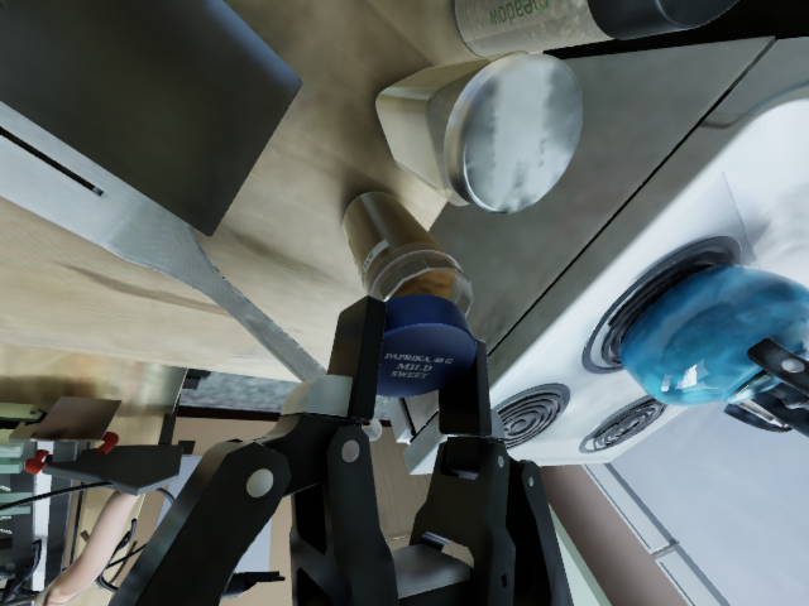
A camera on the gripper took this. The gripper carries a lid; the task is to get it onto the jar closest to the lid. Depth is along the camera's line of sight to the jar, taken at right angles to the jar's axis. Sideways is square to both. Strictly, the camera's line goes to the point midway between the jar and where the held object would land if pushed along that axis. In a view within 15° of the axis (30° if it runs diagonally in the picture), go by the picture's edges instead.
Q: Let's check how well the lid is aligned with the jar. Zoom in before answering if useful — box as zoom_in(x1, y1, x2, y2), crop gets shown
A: zoom_in(240, 190, 500, 450)
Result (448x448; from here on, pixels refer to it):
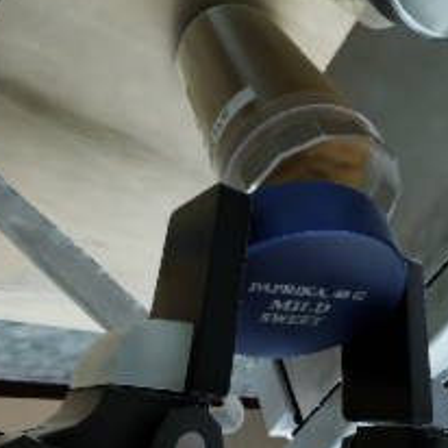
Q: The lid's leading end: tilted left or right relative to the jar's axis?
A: right
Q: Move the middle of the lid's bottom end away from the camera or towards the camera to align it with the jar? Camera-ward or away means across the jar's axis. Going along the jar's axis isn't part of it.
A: towards
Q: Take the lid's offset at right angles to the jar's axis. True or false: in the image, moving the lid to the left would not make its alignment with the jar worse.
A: False
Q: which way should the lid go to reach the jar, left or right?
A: right
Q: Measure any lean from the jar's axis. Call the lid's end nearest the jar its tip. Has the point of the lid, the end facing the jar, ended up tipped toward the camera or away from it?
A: Toward the camera
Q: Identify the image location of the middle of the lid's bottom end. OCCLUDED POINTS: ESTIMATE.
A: [290, 256]
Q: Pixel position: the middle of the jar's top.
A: [323, 209]
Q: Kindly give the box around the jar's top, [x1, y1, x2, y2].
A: [241, 134, 400, 271]
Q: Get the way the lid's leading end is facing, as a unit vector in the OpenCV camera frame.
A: [-0.17, -0.68, 0.72]
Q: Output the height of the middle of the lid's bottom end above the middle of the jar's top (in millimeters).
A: 6.9 mm
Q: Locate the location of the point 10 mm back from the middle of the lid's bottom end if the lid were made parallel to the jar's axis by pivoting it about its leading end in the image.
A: [304, 287]
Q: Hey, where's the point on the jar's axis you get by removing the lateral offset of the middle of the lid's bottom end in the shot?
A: [334, 226]
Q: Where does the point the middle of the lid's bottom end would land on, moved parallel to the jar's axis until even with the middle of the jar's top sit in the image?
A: [281, 238]
